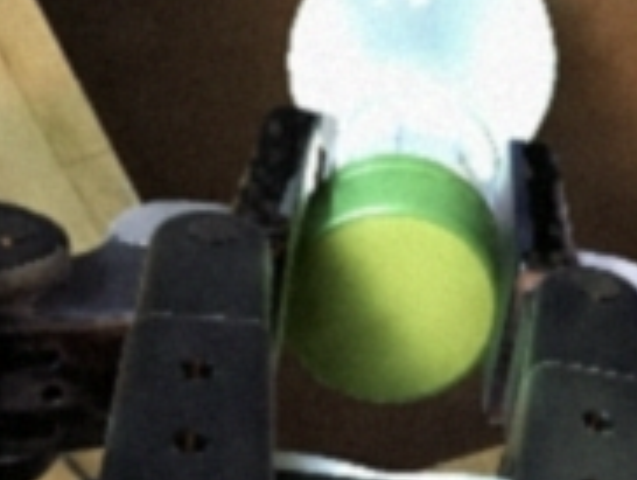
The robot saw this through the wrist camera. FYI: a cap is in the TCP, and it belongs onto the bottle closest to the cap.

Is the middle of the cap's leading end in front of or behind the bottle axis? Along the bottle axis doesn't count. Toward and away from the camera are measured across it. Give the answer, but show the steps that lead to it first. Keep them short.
Leading end at (396, 249), bottle at (409, 229)
Gap along the axis ≈ 2.8 mm
Pushed straight on, it lands at (397, 239)
Its miss has a component of 11.2 px away from the viewer
Scale that way ≈ 6.73 px/mm
Offset = 11.2 / 6.73 = 1.7 mm
Answer: Behind

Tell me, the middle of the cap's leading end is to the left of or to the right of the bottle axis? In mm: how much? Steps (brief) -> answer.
Leading end at (396, 249), bottle at (409, 229)
Gap along the axis ≈ 2.8 mm
Pushed straight on, it lands at (397, 239)
Its miss has a component of 11.8 px to the left
Scale that way ≈ 7.51 px/mm
Offset = 11.8 / 7.51 = 1.6 mm
Answer: 1.6 mm left

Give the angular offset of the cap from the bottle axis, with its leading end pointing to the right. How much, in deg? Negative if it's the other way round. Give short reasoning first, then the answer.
Leading end at (396, 249)
10 mm back along its center line: (392, 285)
If it were straight, that would be at (392, 286)
The difference has a component of 0.4 px to the right
At about 8.07 px/mm, that's 0.4 / 8.07 = 0.0 mm
Its tail end leans asin(0.0 / 10) = 0° that way
Answer: 0

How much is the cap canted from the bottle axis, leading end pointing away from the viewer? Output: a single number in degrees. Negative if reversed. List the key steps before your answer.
If it were straight, the cap would be seen about 27° from end-on
It's seen about 27° from end-on
Its tail end leans 27 - 27 = 0°
Answer: 0
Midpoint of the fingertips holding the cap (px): (401, 192)
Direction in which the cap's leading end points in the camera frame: [-0.05, -0.35, 0.93]
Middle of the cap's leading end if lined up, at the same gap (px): (409, 239)
